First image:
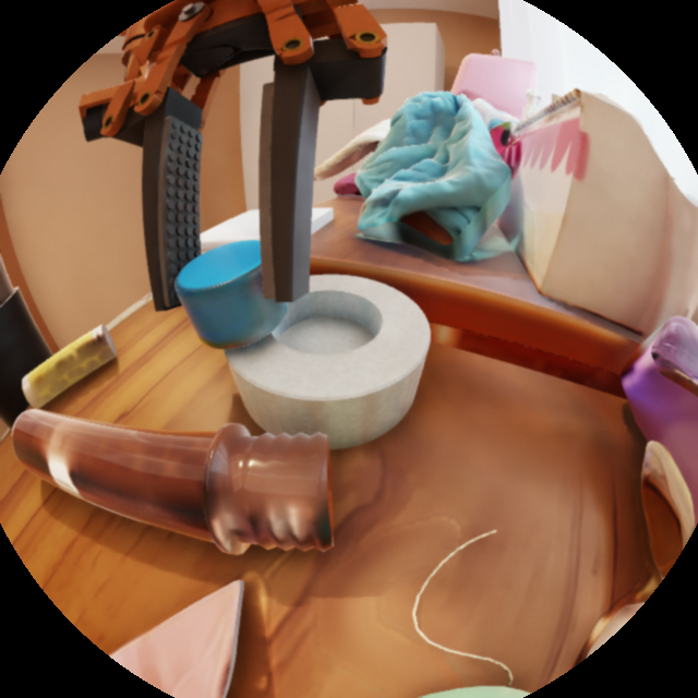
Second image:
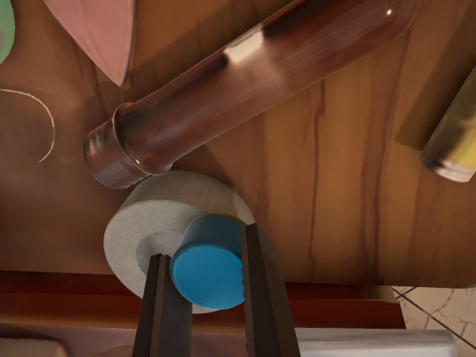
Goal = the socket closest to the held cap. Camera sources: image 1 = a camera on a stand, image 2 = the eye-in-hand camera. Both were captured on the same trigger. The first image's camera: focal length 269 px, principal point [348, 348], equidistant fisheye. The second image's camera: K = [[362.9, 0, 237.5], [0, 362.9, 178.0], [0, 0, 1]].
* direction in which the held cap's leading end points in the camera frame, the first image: [0.05, 0.70, 0.71]
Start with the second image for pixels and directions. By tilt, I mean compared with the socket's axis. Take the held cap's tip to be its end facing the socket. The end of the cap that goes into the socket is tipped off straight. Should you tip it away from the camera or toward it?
toward
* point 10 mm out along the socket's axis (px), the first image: [324, 290]
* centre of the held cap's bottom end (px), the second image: [221, 245]
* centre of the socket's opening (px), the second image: [175, 263]
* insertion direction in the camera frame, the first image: [-0.02, 0.76, 0.65]
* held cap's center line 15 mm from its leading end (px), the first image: [228, 277]
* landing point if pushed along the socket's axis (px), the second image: [222, 241]
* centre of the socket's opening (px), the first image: [325, 316]
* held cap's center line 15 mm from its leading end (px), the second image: [213, 268]
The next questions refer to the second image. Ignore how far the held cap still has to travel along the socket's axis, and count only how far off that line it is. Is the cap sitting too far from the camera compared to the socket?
No
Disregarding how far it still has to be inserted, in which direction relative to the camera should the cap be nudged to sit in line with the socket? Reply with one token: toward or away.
away
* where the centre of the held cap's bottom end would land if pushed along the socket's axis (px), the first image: [243, 322]
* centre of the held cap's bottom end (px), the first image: [241, 315]
